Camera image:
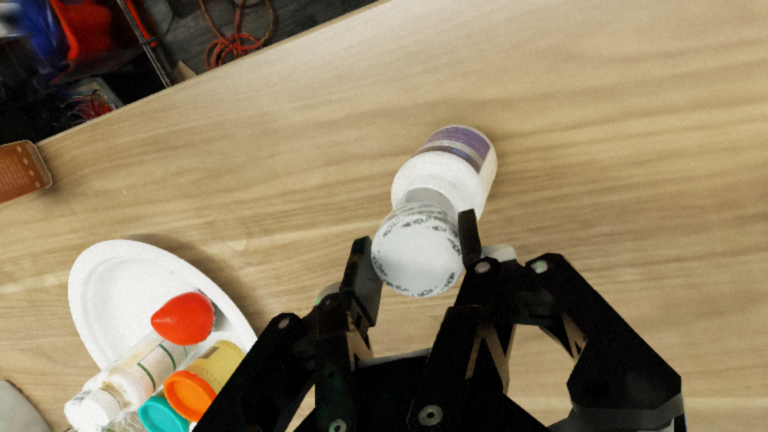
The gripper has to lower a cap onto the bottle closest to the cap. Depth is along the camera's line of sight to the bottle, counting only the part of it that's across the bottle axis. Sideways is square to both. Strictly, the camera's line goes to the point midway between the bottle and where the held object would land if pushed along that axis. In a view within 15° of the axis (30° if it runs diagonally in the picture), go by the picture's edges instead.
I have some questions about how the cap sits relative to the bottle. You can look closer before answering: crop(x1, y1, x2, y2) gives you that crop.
crop(320, 160, 490, 330)
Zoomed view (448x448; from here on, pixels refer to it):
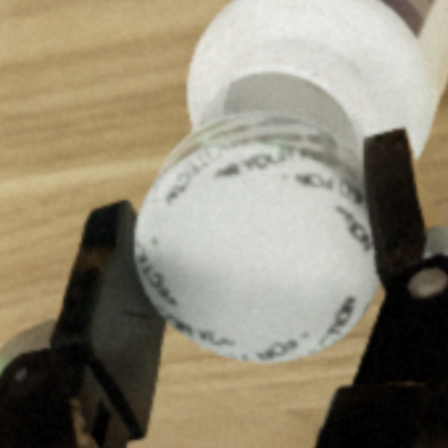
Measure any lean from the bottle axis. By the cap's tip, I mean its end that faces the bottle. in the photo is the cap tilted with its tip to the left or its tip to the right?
left
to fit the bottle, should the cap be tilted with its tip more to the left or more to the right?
right
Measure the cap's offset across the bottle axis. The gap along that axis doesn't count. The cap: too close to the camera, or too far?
Too far
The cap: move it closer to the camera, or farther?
Closer
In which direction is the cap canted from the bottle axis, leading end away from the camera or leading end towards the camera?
Away
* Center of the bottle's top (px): [277, 149]
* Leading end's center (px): [266, 214]
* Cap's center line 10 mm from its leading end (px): [259, 239]
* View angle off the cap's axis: 26°
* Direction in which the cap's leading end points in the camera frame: [0.18, -0.37, 0.91]
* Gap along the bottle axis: 4.0 mm
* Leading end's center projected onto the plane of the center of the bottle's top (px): [272, 203]
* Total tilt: 9°
